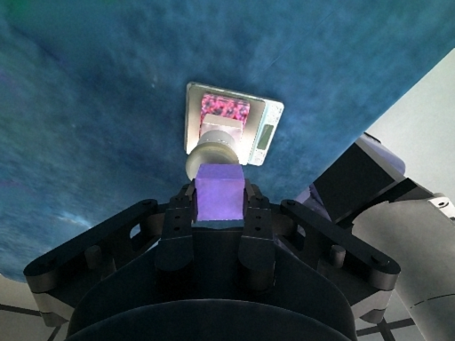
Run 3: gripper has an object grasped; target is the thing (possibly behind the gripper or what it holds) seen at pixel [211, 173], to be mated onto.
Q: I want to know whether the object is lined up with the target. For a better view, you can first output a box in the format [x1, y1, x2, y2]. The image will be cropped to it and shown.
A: [170, 100, 290, 220]
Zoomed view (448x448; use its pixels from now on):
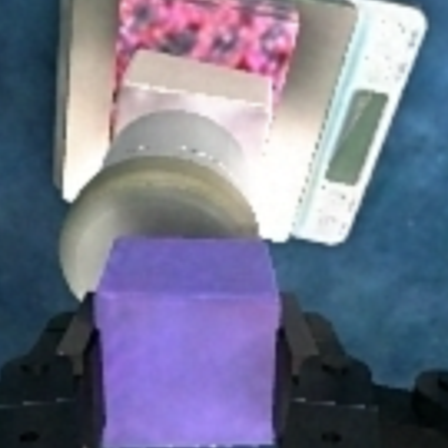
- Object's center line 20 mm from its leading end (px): (190, 340)
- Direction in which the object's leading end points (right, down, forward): [-0.02, -0.38, 0.92]

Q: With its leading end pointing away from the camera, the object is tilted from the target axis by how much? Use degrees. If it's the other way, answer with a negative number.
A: 15
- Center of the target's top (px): (157, 273)
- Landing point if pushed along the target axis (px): (195, 276)
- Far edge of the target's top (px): (147, 339)
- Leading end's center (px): (191, 302)
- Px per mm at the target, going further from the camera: 2.9
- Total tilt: 15 deg
